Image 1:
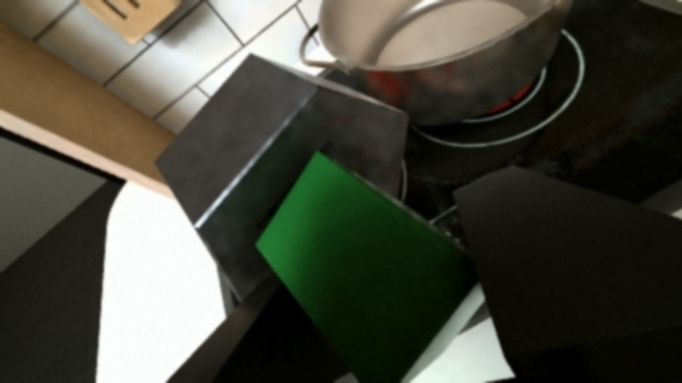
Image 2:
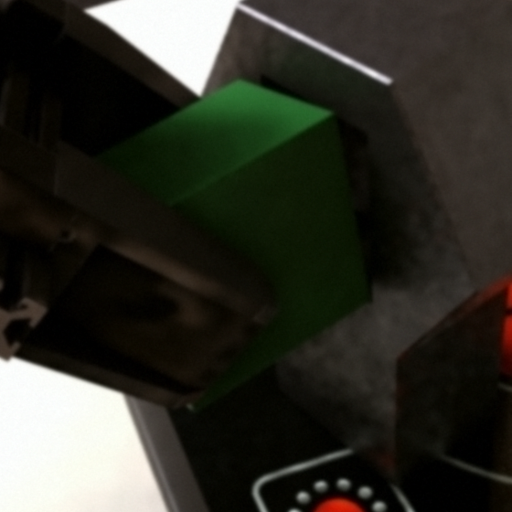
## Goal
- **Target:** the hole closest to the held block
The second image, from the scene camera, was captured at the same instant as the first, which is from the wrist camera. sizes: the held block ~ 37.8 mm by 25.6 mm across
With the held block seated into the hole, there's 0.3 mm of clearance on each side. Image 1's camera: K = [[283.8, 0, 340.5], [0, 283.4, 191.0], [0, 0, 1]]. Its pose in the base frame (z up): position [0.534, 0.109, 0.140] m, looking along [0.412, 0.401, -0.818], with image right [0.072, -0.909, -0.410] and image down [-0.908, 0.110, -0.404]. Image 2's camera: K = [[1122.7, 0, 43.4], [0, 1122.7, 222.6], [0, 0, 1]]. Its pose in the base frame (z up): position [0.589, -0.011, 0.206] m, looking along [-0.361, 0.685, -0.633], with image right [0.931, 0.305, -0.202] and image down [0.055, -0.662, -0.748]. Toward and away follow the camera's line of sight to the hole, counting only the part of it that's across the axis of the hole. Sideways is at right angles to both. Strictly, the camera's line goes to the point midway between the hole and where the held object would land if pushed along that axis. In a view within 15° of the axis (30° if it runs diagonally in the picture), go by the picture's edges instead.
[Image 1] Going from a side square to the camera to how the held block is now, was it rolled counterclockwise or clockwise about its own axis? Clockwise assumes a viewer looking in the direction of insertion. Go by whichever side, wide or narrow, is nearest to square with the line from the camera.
counterclockwise
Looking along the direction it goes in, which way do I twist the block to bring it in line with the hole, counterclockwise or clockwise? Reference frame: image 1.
Twist it 11° clockwise.
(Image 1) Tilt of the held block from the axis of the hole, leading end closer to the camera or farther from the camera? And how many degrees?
0°
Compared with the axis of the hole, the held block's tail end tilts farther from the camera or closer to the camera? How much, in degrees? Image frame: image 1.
0°
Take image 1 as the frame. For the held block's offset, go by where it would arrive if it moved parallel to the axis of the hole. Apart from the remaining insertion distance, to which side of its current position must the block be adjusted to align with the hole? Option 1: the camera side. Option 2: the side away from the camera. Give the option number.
2
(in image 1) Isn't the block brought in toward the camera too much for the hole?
Yes
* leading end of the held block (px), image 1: (332,214)
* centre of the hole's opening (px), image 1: (330,211)
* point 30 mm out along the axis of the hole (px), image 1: (414,284)
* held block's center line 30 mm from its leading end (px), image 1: (421,292)
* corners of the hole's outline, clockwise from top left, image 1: (329,138), (379,201), (330,261), (254,227)
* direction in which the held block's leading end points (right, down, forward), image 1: [-0.64, -0.51, 0.58]
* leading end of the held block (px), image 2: (305,188)
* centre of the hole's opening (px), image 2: (317,190)
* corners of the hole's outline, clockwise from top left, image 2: (259,73), (367,133), (372,304), (276,235)
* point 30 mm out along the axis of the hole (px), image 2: (182,271)
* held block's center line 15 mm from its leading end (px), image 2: (238,228)
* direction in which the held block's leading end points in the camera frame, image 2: [0.84, -0.46, 0.29]
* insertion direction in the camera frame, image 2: [0.83, -0.47, 0.29]
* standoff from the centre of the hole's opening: 2.5 mm
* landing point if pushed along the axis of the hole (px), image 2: (316,182)
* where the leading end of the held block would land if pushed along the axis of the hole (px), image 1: (326,209)
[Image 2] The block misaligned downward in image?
No
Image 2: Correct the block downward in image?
Yes
